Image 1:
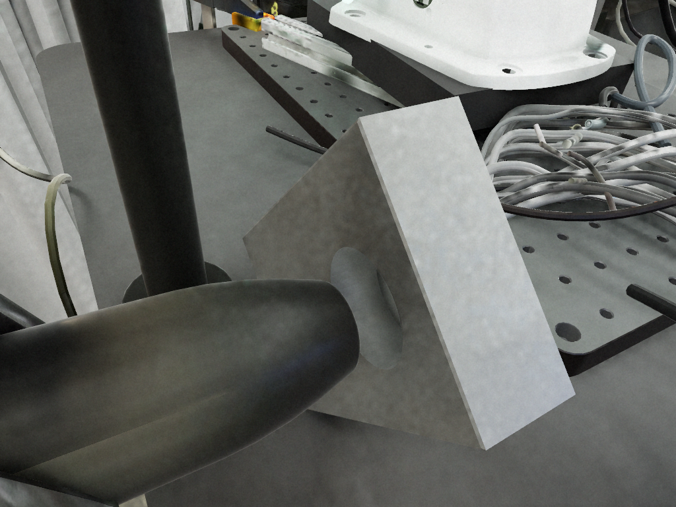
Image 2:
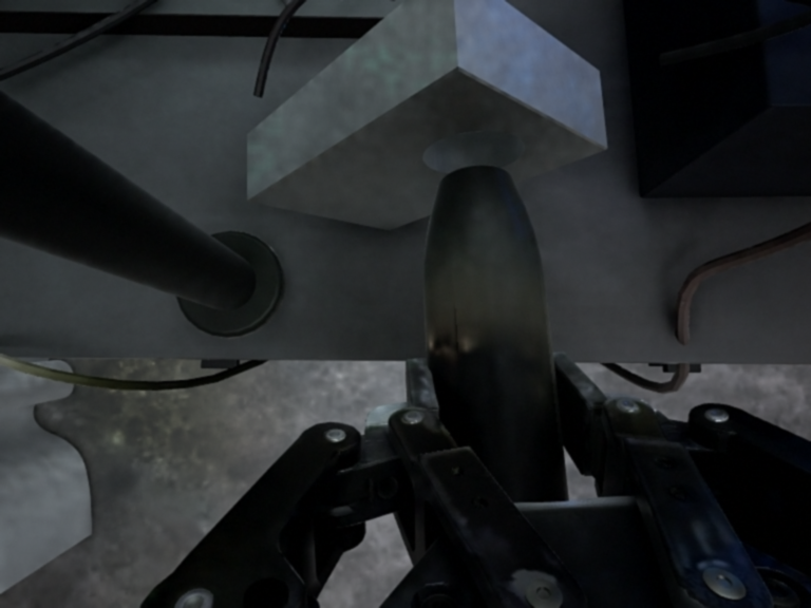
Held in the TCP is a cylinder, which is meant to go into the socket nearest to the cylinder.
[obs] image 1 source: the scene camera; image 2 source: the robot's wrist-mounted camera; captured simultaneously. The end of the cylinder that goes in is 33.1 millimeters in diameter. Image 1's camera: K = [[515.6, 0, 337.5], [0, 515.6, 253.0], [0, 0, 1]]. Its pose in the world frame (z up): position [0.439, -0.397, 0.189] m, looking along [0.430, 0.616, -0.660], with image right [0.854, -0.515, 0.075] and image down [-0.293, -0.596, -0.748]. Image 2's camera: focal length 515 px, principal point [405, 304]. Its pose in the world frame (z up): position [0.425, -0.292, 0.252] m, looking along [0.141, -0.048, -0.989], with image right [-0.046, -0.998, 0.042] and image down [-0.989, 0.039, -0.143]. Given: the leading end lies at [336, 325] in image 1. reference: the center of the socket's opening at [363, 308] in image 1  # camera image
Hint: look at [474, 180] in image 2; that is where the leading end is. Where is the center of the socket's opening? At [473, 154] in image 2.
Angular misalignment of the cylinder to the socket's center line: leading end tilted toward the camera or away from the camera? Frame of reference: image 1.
Away
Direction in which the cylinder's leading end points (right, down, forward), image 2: [-0.04, -0.97, 0.22]
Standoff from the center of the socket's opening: 8.2 mm
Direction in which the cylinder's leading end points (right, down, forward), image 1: [0.85, -0.22, 0.48]
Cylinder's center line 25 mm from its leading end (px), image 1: [246, 356]
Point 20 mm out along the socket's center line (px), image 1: [296, 335]
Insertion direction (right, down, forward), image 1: [0.85, -0.29, 0.43]
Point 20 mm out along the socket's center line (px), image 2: [477, 211]
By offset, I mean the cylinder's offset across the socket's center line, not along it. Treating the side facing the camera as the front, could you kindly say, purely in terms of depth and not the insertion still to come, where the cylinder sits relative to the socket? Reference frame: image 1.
Behind it
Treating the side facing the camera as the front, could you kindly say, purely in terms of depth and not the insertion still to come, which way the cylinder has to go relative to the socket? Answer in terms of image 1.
Toward the front
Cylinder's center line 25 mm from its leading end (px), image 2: [480, 250]
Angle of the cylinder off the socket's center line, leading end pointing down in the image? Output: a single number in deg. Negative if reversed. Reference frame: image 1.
+3
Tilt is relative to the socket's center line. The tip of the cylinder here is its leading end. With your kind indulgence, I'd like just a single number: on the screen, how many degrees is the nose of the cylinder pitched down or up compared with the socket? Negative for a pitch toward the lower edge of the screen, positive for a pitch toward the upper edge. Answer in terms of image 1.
-3°
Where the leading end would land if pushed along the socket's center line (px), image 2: [473, 157]
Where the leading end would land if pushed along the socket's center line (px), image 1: [363, 314]
